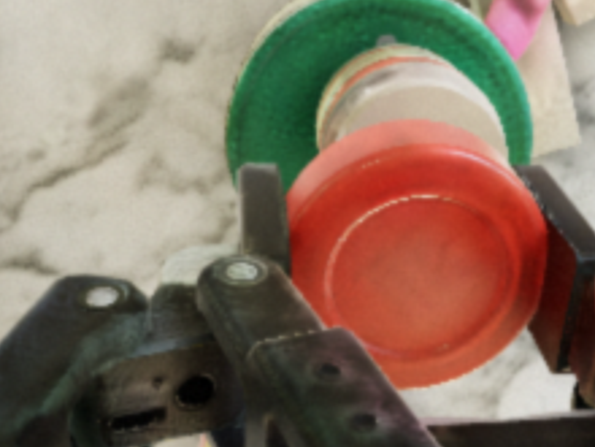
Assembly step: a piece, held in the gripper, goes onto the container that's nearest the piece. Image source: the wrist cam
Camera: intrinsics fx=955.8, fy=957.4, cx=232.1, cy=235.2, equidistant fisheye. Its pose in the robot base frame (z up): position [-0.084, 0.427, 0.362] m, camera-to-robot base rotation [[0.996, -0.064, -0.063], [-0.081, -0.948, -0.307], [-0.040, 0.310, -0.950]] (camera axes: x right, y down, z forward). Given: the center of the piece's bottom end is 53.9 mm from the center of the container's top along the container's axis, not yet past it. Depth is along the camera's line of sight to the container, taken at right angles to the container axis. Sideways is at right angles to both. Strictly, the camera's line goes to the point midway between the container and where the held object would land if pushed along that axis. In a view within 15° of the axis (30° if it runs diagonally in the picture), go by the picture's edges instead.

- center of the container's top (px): (424, 172)
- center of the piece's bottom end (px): (404, 240)
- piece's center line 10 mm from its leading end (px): (414, 269)
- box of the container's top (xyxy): [335, 85, 509, 255]
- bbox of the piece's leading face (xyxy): [275, 119, 528, 349]
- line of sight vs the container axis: 17°
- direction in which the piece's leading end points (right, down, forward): [-0.01, -0.45, 0.89]
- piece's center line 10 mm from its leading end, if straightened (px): (412, 260)
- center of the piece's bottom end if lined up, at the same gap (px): (471, 251)
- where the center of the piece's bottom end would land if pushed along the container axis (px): (372, 164)
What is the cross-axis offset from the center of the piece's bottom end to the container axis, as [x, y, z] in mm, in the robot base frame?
[11.6, -2.7, 0.0]
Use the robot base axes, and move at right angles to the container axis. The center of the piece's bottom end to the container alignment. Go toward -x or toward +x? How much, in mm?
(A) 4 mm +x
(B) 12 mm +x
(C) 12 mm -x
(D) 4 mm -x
B
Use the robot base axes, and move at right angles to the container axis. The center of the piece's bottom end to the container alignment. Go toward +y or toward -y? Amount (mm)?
3 mm -y
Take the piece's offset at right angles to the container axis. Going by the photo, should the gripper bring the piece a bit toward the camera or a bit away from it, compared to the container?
A bit away from the camera, 7 mm.
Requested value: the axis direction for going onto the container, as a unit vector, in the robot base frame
[0.00, 0.00, -1.00]
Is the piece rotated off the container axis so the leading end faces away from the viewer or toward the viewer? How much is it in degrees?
9° toward
